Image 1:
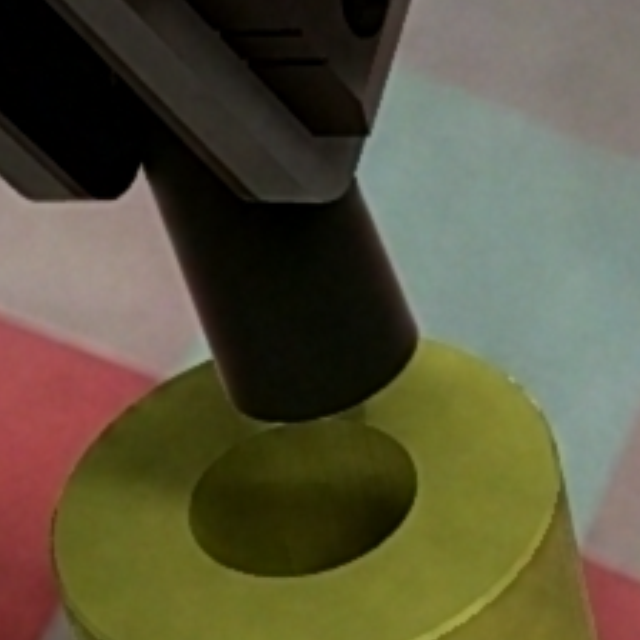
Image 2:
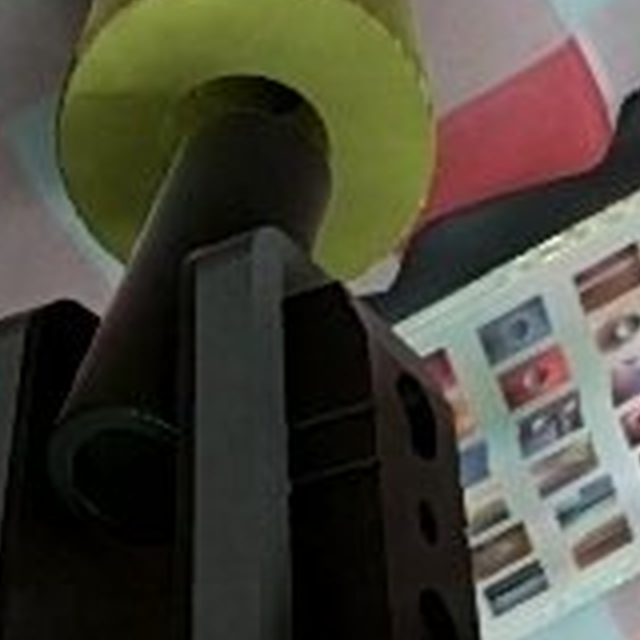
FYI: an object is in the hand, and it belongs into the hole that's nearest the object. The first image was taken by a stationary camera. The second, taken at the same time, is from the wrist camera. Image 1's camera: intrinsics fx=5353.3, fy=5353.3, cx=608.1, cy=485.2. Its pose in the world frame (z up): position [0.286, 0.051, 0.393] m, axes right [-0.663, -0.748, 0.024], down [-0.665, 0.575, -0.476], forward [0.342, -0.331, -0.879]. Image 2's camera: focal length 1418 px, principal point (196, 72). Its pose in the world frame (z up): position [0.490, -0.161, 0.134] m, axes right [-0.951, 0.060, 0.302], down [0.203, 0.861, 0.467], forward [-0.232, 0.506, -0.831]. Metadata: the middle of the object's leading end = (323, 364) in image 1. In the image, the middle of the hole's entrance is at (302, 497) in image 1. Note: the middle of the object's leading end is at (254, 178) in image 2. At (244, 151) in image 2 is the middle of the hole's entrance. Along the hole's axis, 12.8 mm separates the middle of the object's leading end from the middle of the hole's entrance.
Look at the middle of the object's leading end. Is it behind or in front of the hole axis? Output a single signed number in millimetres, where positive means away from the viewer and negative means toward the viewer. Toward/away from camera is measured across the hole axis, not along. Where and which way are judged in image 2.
-4.0

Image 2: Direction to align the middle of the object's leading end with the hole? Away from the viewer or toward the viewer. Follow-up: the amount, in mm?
Away, 4.0 mm
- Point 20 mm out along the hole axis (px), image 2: (236, 249)
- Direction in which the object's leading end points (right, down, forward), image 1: [0.29, 0.79, 0.55]
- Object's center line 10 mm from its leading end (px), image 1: (283, 263)
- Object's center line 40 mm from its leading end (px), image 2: (144, 448)
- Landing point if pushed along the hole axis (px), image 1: (352, 482)

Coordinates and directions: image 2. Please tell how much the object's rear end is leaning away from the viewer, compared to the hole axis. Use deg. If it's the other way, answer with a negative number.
+3.0

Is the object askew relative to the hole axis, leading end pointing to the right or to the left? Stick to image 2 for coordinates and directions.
Right

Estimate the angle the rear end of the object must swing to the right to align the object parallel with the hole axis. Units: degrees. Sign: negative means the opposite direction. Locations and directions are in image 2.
+10.2
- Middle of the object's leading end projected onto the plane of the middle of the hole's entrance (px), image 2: (258, 120)
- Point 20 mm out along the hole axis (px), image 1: (255, 311)
